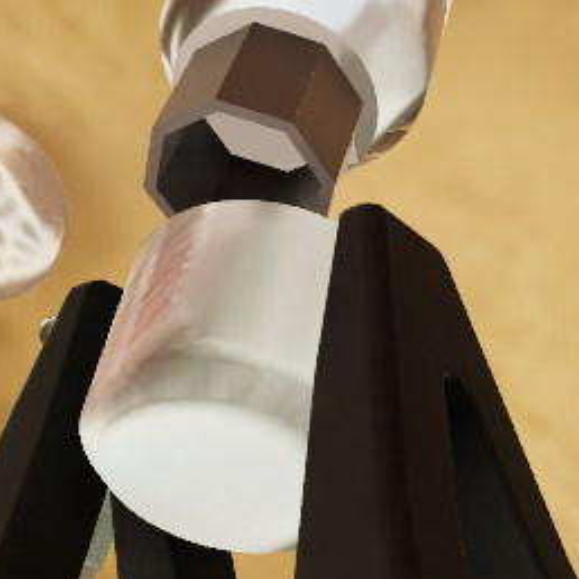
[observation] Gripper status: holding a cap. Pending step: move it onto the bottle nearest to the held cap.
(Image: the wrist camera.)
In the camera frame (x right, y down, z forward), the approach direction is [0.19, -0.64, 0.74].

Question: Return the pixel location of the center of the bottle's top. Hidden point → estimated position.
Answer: [237, 186]
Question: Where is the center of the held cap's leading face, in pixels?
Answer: [273, 303]
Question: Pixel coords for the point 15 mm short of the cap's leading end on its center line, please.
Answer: [238, 429]
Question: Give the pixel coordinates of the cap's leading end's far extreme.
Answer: [236, 383]
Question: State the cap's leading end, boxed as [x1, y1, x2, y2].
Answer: [134, 197, 414, 394]
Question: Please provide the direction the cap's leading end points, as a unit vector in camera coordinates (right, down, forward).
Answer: [0.16, -0.72, 0.68]
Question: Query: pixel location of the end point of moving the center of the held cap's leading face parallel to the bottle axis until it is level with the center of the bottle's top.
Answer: [317, 183]
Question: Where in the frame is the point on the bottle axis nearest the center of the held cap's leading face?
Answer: [184, 304]
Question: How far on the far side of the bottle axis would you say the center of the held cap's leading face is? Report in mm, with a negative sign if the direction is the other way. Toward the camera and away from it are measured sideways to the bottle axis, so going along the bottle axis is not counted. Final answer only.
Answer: -4.5
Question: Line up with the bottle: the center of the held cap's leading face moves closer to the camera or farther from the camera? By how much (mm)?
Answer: 4.5 mm farther
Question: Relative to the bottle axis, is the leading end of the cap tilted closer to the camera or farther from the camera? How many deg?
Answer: 4.5° closer
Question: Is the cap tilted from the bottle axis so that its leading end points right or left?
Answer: Left
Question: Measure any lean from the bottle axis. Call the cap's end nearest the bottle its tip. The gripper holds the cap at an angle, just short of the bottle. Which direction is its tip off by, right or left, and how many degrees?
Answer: Left, 3.5 degrees
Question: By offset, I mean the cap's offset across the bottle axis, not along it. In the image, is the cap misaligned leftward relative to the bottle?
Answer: No
